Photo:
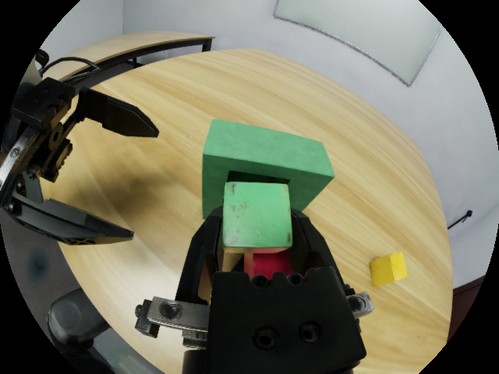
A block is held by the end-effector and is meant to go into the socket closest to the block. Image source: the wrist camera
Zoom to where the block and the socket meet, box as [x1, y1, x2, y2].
[200, 110, 370, 280]
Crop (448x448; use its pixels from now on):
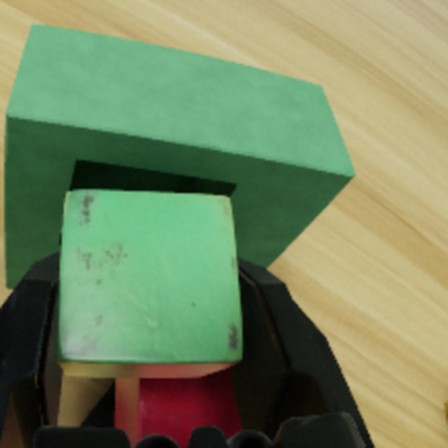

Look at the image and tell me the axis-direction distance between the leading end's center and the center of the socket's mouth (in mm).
7.7 mm

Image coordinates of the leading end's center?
(140, 224)

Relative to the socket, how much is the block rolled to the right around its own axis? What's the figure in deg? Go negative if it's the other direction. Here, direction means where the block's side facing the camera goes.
-7.6

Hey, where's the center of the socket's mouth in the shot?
(140, 217)

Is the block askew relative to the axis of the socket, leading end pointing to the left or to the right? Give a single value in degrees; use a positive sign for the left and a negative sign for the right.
0.2

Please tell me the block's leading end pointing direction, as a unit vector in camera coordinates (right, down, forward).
[0.00, -0.90, 0.44]

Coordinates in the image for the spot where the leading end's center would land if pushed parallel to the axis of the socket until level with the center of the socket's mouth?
(140, 201)

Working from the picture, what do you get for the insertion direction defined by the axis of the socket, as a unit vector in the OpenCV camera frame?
[0.01, -0.82, 0.58]

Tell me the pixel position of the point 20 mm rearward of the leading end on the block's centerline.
(141, 296)

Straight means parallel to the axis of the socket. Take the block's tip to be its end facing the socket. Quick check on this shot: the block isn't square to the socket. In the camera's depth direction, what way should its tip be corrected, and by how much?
Away from the camera, 9.2°

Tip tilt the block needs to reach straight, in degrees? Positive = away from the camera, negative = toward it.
+9.2°

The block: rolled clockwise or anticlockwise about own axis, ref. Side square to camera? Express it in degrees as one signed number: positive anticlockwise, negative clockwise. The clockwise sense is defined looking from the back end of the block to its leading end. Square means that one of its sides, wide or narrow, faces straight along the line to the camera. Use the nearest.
-6.8

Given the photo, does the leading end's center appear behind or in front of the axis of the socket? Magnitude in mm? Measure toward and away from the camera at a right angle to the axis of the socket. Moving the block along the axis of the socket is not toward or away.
in front, 8.3 mm

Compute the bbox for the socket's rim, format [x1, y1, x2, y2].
[58, 158, 239, 260]

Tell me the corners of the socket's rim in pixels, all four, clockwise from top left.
(75, 158), (239, 184), (187, 260), (58, 244)
